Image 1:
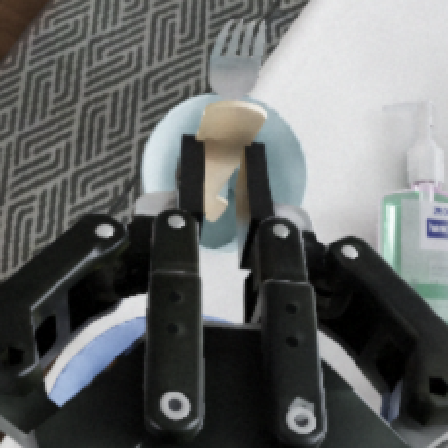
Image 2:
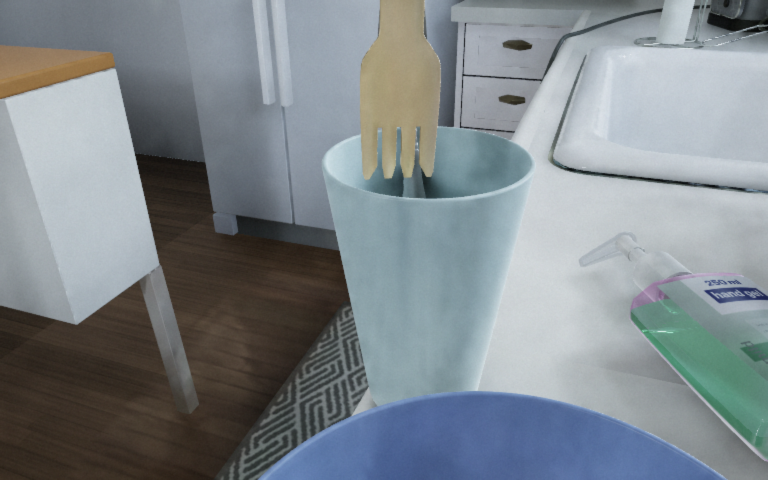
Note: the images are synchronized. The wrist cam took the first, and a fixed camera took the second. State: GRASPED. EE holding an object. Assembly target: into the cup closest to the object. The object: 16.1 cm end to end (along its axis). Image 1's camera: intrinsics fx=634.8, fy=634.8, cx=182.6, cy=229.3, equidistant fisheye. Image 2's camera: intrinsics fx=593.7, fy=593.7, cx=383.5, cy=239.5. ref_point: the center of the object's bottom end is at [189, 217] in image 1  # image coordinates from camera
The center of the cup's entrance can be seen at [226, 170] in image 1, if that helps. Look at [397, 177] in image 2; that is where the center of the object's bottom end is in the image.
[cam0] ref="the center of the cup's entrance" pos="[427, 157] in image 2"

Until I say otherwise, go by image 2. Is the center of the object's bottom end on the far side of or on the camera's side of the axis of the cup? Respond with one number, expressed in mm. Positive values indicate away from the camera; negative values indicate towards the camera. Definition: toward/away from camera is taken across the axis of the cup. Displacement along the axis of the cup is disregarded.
-30.2
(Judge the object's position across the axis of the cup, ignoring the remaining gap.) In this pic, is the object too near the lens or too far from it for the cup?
Too near
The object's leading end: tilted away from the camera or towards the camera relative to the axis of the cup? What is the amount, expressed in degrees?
towards, 1.0 deg
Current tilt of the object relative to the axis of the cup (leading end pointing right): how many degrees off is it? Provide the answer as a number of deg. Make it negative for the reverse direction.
-1.7
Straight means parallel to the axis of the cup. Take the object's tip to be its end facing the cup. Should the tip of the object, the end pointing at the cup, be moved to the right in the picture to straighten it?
Yes
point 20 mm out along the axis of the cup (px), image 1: [230, 160]
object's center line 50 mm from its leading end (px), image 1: [199, 196]
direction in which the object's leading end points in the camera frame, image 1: [-0.07, 0.17, 0.98]
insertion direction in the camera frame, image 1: [-0.04, 0.16, 0.99]
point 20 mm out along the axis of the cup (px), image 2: [428, 110]
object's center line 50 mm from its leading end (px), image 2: [401, 38]
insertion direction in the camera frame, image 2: [0.01, 0.88, 0.47]
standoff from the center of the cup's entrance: 2.9 mm
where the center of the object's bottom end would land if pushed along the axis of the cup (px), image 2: [397, 184]
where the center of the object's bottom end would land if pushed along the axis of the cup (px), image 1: [189, 218]
